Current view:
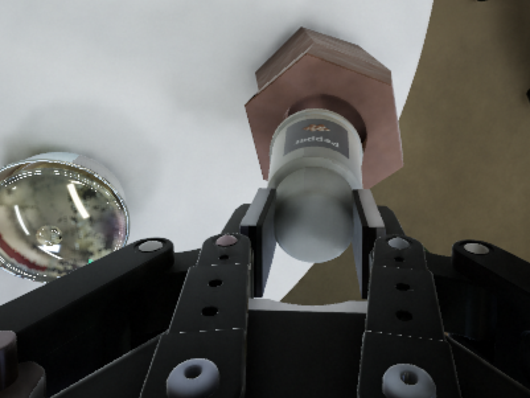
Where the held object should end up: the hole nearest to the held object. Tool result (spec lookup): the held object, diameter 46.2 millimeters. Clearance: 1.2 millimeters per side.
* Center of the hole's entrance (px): [322, 135]
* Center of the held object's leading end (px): [316, 152]
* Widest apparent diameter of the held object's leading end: 91 px
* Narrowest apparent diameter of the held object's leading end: 85 px
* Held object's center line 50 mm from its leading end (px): [314, 200]
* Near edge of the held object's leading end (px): [330, 110]
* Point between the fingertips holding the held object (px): [313, 213]
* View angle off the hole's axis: 25 degrees
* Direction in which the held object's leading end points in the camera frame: [0.04, -0.26, 0.96]
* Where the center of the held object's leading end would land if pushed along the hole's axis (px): [322, 134]
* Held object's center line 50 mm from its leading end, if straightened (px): [296, 206]
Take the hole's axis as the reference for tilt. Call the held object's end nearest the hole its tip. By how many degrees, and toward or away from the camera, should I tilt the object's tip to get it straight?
6 degrees, toward the camera.
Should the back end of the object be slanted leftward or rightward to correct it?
It should be slanted leftward.
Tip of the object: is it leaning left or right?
Left.
